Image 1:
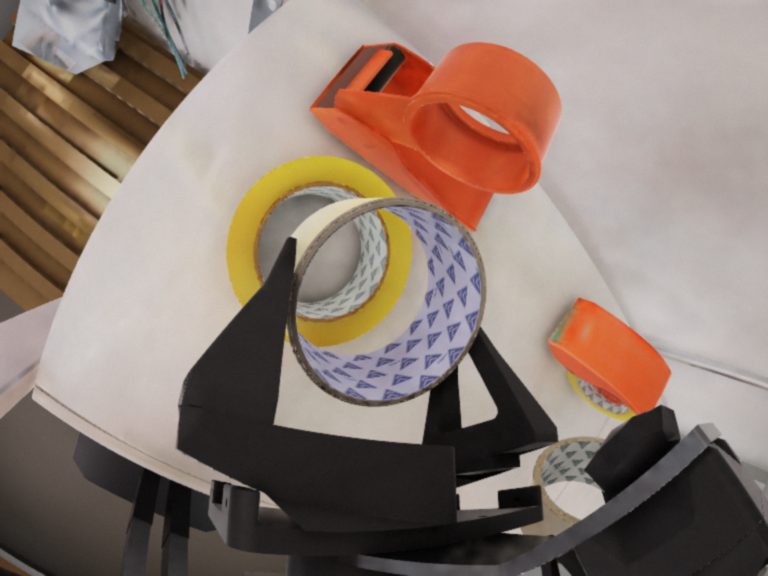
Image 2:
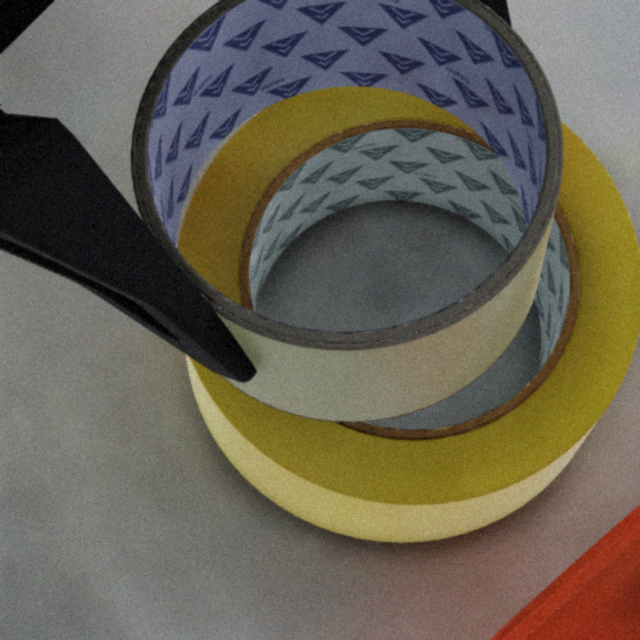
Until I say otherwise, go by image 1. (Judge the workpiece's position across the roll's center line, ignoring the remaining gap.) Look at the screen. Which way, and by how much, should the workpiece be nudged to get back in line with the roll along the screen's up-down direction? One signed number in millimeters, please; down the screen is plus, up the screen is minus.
-8.7 mm
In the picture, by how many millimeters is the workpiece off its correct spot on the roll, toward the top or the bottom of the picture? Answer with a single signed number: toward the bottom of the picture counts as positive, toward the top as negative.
+8.7 mm
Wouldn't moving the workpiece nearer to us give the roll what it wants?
Yes
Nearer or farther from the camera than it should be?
farther
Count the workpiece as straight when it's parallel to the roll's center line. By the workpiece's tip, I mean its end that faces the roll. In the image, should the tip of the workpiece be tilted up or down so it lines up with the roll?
down
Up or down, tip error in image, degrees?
Up 4°
